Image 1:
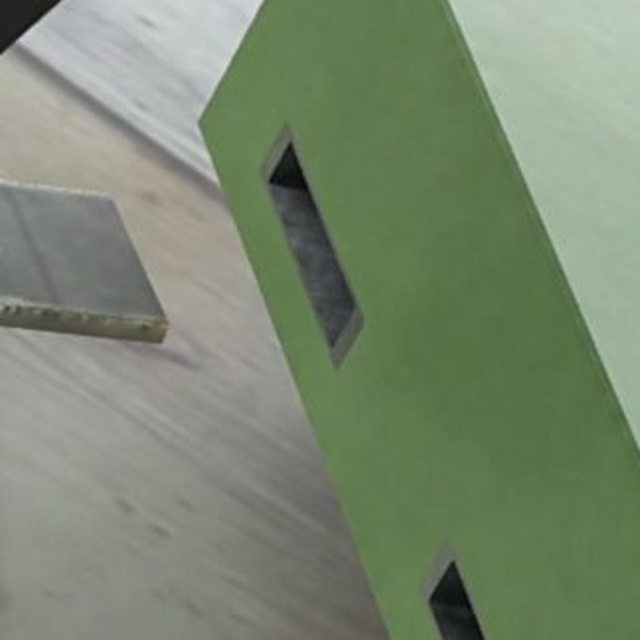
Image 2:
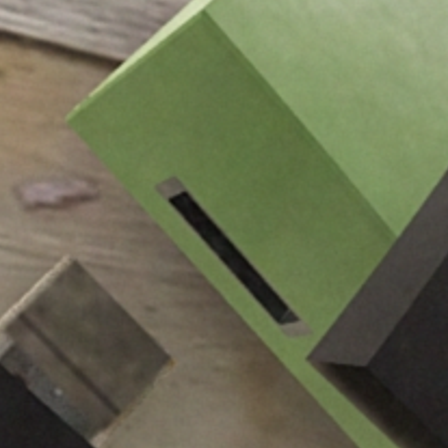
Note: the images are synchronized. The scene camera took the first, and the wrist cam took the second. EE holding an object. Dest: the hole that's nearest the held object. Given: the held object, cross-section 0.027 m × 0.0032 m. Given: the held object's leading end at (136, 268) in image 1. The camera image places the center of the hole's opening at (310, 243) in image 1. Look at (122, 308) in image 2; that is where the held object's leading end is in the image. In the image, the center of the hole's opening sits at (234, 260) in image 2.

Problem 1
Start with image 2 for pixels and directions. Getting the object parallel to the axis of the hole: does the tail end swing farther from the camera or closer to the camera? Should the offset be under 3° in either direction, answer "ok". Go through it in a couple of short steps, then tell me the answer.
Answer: If it were straight, the object would be seen about 68° from end-on
It's seen about 72° from end-on
Its tail end leans 72 - 68 = 4° farther from the camera, so its leading end points closer to the camera
Final answer: Closer
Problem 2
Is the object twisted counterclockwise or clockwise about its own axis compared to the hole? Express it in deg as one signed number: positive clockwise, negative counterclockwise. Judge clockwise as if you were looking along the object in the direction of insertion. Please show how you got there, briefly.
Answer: Across its leading end, its midline runs from (67, 253) to (175, 362)
Matched to the hole, that would run from (70, 252) to (172, 363)
So it's rolled about 6° counterclockwise
Final answer: -6
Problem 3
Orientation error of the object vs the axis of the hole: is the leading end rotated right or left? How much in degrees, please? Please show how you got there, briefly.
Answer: Leading end at (122, 308)
20 mm back along its center line: (43, 390)
If it were straight, that would be at (46, 390)
The difference has a component of 2.7 px left
At about 5.99 px/mm, that's 2.7 / 5.99 = 0.5 mm
Its tail end leans asin(0.5 / 20) = 1° that way, so its leading end points right
Final answer: 1° right
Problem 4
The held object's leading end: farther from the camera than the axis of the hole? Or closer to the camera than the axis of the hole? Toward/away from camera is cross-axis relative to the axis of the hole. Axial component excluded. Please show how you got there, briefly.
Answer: Image 2: leading end at (122, 308), hole at (234, 260)
Image 1: leading end at (136, 268), hole at (310, 243)
Let g be the gap along the axis, d the offset away from image 2's camera, and s the offset to the right in image 2
s ≈ -9.0 mm
In image 2 it looks 18.9 mm out along the axis: 0.88 g + 0.48 d + 0.02 s = 18.9
In image 1 it looks 6.8 mm across the axis (down is positive): 0.93 d + 0.36 s = 6.8
Solving: g = 15.8 mm, d = 10.8 mm
Final answer: Farther
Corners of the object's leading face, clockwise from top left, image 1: (111, 193), (171, 324), (163, 346), (103, 214)
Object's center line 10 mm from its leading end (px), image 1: (59, 259)
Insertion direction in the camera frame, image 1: [0.84, 0.13, 0.53]
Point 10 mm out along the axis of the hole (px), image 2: (200, 301)
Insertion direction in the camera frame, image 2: [0.64, -0.61, 0.47]
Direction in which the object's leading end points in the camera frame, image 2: [0.67, -0.62, 0.40]
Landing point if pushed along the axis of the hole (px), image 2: (177, 248)
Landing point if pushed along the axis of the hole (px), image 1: (254, 290)
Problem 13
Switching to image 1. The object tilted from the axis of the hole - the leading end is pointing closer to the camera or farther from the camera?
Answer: Closer
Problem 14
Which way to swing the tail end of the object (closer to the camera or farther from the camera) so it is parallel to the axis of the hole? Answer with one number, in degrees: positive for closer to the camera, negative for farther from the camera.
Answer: 3
